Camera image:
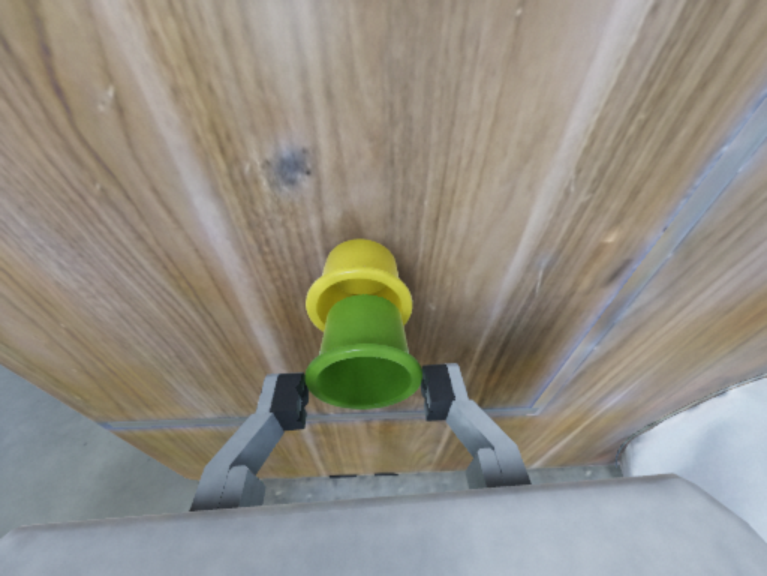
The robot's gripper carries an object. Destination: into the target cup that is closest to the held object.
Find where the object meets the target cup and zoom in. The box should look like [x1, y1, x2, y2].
[290, 210, 470, 390]
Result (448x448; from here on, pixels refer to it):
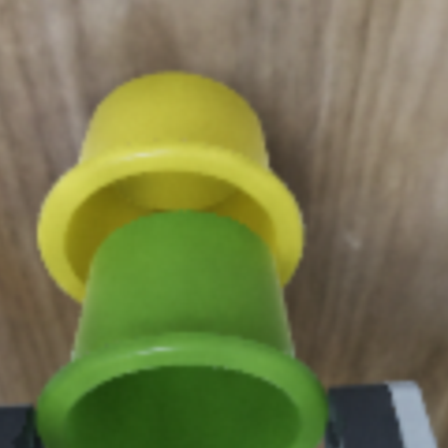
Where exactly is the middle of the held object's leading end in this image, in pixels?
[184, 275]
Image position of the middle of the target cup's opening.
[172, 252]
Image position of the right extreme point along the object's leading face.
[276, 275]
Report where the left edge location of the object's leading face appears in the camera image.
[90, 274]
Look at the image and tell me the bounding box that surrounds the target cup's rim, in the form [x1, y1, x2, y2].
[64, 172, 279, 317]
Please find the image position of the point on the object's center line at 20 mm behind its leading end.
[184, 354]
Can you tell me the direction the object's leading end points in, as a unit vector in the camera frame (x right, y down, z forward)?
[-0.05, -0.68, 0.73]
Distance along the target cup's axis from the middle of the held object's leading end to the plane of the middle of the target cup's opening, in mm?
2 mm
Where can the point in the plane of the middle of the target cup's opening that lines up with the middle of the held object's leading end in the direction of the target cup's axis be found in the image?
[184, 269]
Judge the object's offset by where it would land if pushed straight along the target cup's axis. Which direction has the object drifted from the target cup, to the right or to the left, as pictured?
It has drifted to the right.
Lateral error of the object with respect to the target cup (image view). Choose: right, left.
Right
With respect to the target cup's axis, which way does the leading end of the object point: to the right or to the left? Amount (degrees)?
1° left
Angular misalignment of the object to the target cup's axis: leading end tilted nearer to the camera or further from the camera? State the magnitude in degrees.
0°
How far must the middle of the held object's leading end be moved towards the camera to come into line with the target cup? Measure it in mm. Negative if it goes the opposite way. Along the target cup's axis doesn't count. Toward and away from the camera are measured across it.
5
